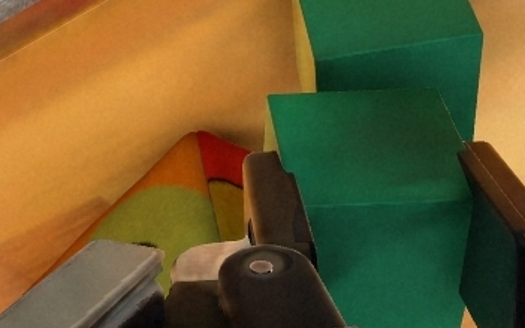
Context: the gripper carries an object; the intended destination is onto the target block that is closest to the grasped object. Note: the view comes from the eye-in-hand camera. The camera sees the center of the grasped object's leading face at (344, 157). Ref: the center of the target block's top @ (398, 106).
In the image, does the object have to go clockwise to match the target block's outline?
No.
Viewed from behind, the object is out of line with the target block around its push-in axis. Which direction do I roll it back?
Counterclockwise
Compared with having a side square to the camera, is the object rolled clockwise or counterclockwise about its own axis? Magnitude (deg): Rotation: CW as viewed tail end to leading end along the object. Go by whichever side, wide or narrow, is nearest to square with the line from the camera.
18 degrees clockwise
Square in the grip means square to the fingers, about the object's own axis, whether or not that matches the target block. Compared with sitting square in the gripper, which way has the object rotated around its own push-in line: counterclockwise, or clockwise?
It has rotated clockwise, by 2 degrees.
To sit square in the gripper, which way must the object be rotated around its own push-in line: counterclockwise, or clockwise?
It must be rotated counterclockwise, by 2 degrees.
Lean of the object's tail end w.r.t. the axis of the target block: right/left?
right
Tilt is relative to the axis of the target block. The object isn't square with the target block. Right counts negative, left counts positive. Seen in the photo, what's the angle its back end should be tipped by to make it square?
2°
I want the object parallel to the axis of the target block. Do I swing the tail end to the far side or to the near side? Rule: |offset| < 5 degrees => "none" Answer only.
far side
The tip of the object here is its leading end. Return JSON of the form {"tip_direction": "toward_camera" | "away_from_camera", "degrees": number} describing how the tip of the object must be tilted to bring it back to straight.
{"tip_direction": "toward_camera", "degrees": 9}
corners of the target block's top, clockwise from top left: (313, 60), (485, 32), (474, 147), (320, 171)
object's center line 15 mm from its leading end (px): (362, 214)
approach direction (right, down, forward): [-0.08, -0.71, 0.70]
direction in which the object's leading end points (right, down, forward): [-0.07, -0.58, 0.81]
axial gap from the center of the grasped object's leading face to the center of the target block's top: 8 mm
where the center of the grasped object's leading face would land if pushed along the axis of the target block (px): (335, 123)
